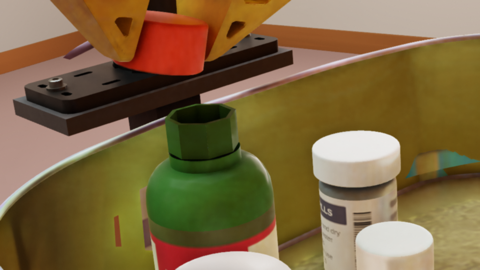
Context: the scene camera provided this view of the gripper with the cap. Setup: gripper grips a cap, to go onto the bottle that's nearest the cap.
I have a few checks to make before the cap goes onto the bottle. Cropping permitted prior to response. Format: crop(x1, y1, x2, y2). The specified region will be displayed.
crop(60, 0, 290, 230)
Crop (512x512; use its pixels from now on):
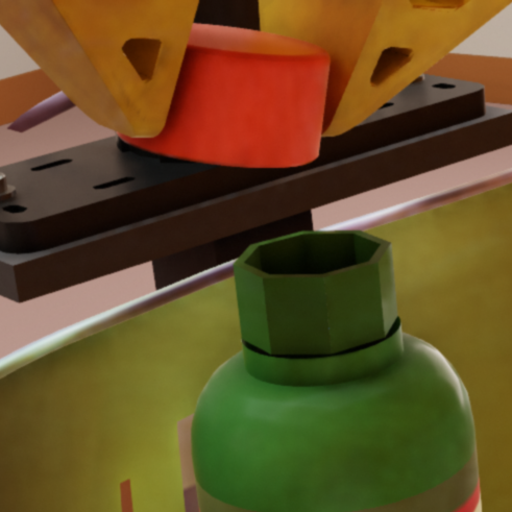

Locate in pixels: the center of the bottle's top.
[313, 252]

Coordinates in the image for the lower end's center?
[217, 145]

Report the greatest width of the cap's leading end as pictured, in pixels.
203

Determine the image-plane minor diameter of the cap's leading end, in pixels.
37

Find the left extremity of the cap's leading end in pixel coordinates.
[115, 134]

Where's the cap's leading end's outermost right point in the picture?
[318, 157]

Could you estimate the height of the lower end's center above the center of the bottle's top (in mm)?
16.7

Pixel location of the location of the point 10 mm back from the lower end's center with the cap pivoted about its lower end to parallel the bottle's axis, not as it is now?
[208, 73]

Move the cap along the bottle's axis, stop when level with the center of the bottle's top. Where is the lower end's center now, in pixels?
[232, 263]

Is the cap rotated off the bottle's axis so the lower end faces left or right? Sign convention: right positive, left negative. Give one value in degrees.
-13

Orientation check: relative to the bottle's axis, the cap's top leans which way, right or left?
right

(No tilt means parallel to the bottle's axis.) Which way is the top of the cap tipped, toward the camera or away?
away

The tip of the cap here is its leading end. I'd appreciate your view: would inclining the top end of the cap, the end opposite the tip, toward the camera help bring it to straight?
Yes

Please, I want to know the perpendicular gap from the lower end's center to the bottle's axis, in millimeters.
11.2
